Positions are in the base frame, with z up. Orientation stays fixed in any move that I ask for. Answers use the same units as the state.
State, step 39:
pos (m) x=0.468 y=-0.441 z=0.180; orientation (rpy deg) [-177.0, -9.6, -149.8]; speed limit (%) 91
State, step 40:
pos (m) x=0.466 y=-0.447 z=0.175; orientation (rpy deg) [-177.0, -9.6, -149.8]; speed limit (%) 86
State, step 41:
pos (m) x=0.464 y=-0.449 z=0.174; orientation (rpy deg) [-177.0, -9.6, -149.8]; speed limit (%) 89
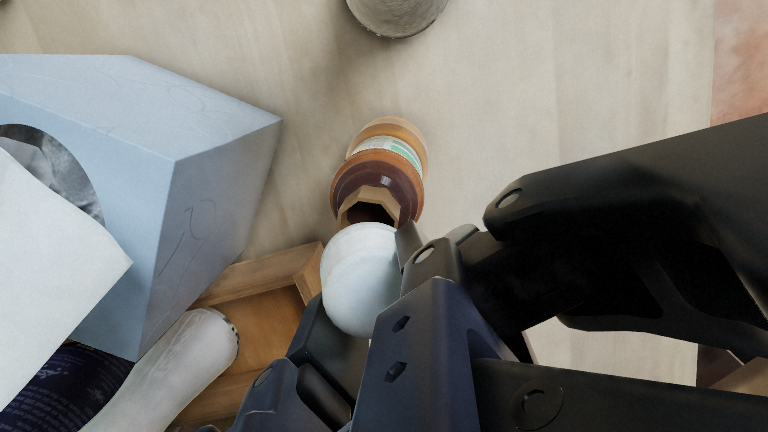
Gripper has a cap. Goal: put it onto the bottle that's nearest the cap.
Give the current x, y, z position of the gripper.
x=0.464 y=-0.449 z=0.174
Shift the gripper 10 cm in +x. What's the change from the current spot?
x=0.100 y=0.000 z=0.000
